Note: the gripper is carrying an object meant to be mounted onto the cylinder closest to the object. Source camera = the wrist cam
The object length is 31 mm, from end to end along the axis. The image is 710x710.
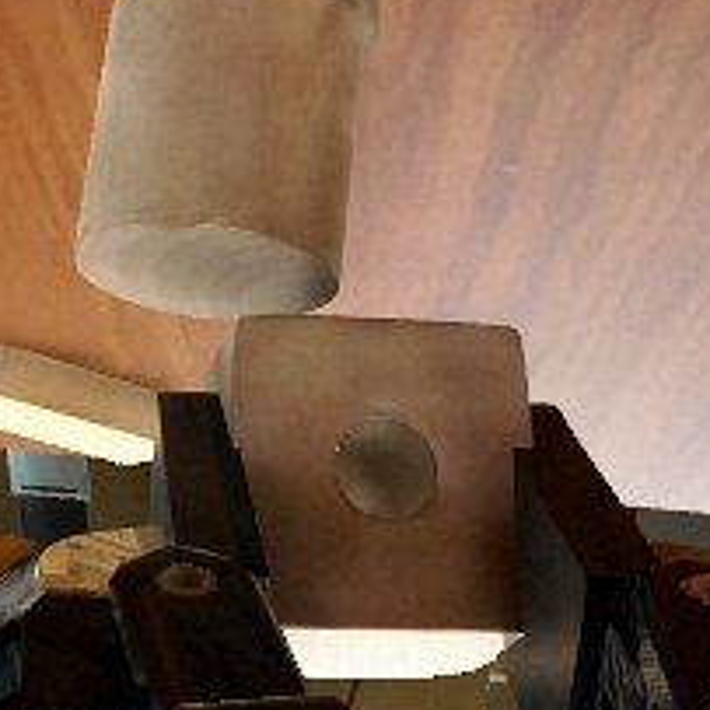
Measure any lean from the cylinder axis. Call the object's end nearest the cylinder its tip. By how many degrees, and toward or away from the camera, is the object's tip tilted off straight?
2 degrees, away from the camera.

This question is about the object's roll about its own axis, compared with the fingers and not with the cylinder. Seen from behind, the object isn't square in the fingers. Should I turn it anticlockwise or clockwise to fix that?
anticlockwise

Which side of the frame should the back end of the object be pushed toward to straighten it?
Left

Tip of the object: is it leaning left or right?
Left.

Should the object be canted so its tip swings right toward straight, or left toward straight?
Right

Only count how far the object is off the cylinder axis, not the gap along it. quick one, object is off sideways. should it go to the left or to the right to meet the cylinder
to the left

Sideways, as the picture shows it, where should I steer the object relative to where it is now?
Further left
